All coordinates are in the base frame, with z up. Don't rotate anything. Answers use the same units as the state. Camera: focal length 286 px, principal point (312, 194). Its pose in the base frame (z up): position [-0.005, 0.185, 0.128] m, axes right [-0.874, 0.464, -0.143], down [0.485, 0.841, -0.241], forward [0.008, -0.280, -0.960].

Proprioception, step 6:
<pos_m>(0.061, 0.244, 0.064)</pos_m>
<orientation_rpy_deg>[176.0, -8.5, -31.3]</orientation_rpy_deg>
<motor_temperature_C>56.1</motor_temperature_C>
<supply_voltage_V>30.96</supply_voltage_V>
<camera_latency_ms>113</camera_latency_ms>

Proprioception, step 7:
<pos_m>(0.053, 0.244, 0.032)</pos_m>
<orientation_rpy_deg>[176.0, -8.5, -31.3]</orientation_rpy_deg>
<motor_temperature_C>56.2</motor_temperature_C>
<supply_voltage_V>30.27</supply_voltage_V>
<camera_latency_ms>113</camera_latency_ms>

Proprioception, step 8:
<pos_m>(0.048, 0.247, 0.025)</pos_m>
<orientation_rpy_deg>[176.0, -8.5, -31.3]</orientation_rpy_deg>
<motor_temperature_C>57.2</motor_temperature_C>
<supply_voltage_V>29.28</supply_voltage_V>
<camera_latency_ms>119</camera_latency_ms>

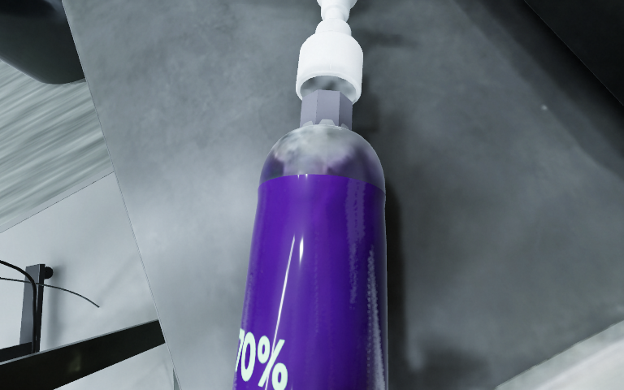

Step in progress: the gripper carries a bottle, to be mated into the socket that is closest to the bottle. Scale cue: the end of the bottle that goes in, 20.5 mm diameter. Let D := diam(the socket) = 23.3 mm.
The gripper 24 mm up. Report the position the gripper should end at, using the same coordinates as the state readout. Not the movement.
(0.048, 0.247, 0.049)
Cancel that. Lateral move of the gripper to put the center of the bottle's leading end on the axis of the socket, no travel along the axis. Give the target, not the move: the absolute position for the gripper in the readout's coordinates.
(0.048, 0.247, 0.028)
